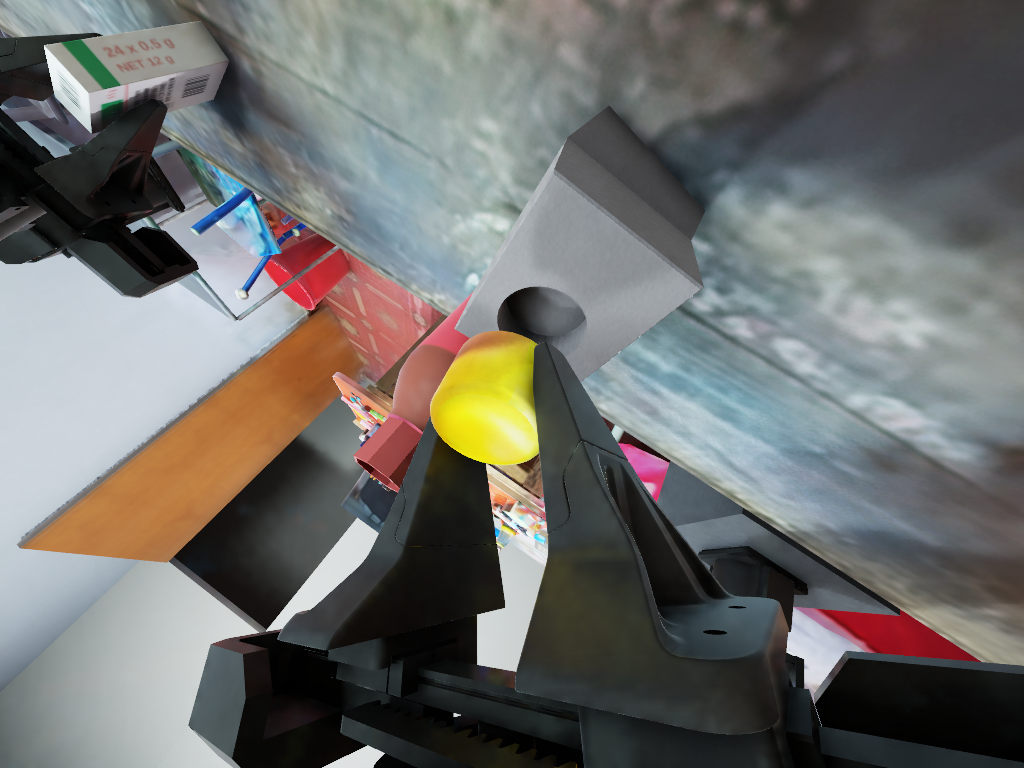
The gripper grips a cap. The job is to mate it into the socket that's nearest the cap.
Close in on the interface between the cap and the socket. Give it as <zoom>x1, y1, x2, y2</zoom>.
<zoom>340, 150, 650, 460</zoom>
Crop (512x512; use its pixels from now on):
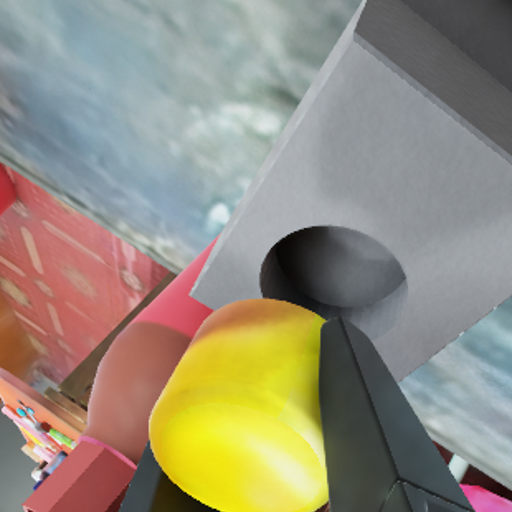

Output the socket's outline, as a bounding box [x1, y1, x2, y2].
[259, 225, 408, 346]

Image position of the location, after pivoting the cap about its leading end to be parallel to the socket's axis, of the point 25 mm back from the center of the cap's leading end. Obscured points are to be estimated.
(244, 467)

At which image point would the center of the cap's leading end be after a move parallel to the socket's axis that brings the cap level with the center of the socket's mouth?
(303, 280)

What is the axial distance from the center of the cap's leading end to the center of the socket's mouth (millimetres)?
28 mm

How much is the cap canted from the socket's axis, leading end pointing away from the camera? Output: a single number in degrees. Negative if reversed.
6

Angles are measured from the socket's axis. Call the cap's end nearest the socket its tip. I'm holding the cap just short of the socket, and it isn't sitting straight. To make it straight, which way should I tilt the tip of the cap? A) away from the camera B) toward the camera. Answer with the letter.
B

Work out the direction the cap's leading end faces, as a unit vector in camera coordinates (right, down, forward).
[0.22, -0.66, 0.72]

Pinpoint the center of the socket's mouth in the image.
(331, 291)

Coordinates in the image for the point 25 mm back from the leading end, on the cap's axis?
(242, 458)

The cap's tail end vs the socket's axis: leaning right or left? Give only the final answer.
Left

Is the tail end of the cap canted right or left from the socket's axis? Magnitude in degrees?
Left, 2 degrees

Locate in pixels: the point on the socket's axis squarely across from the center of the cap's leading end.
(309, 377)

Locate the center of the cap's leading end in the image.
(276, 365)

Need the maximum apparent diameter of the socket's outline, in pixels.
150 px

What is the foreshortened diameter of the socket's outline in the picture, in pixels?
118 px

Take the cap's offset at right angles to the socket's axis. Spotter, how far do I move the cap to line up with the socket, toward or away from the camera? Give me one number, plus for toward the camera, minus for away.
-1 mm
